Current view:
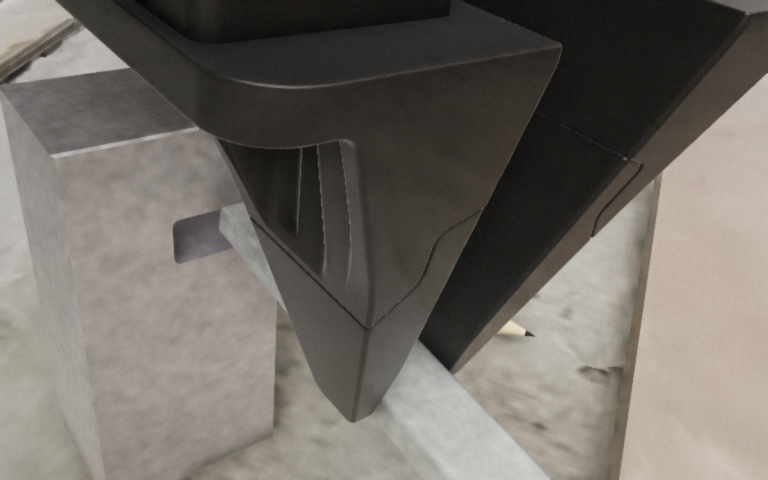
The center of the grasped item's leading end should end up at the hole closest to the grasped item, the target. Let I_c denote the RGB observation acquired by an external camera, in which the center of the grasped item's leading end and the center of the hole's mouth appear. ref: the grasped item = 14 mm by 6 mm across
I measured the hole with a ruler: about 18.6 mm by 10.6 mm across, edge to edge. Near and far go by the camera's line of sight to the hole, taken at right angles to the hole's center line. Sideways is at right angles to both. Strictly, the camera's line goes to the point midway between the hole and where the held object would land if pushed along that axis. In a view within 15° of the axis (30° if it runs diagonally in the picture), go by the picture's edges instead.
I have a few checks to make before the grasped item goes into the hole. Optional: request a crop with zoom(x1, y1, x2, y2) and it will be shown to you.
zoom(140, 70, 370, 300)
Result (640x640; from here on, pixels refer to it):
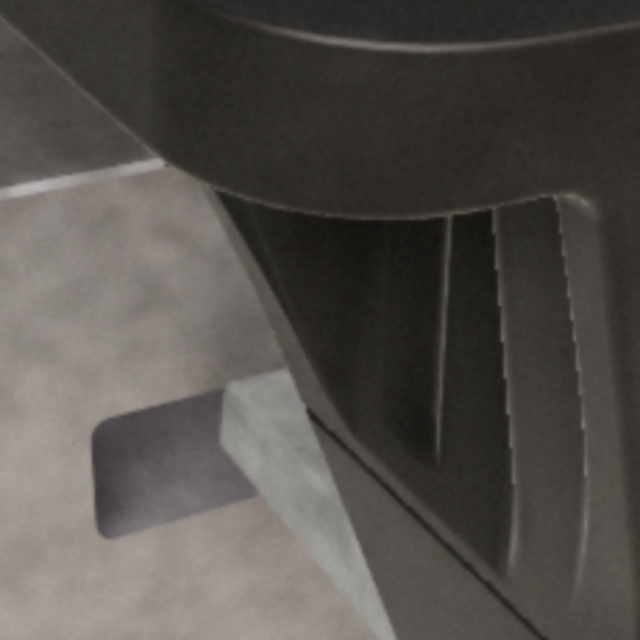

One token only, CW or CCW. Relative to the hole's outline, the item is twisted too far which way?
CW

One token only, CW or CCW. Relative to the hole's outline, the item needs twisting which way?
CCW

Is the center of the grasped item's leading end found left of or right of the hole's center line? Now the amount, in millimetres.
right, 8 mm

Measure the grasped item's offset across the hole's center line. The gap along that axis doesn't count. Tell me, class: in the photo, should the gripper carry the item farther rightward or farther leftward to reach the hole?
It should carry it farther leftward.

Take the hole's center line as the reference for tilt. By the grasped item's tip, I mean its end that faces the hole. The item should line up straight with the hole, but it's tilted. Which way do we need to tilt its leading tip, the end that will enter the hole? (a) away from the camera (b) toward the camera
a

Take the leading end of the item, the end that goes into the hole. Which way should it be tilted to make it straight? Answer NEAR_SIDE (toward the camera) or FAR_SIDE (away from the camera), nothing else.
FAR_SIDE

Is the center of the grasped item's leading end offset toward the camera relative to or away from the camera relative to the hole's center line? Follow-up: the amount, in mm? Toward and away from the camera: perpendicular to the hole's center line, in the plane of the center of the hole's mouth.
toward, 2 mm

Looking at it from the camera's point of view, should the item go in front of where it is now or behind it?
behind
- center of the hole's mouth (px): (211, 451)
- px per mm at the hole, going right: 13.6
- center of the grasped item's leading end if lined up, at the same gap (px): (240, 482)
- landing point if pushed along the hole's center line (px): (274, 362)
